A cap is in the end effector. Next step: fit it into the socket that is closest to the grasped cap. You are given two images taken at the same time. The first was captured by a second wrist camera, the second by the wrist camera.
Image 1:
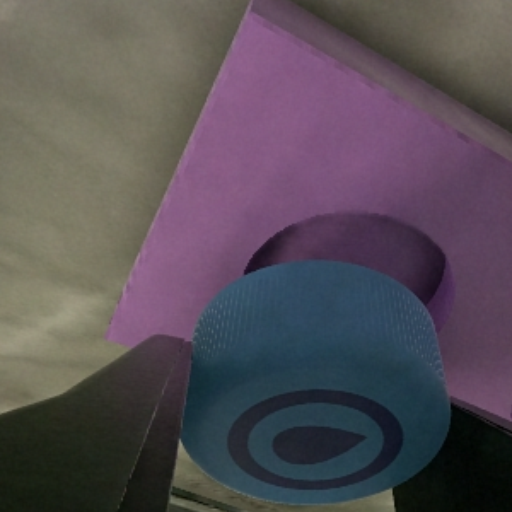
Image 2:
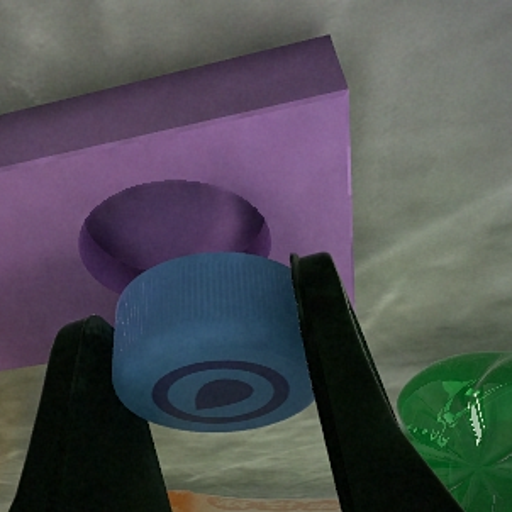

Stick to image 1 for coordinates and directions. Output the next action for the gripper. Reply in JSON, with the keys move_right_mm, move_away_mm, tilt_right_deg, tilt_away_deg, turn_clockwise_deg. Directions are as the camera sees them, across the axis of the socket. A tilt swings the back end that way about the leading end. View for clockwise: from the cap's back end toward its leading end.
{"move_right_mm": 5.1, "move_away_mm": 4.3, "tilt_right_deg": 0, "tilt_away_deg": -1, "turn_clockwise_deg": 0}
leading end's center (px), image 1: (316, 354)
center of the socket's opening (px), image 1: (348, 302)
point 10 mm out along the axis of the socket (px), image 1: (351, 347)
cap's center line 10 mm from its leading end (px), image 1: (316, 415)
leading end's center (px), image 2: (216, 317)
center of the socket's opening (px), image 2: (175, 251)
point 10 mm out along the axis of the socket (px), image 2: (175, 295)
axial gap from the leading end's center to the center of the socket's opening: 14.9 mm
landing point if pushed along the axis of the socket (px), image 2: (211, 248)
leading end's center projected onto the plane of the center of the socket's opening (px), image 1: (315, 283)
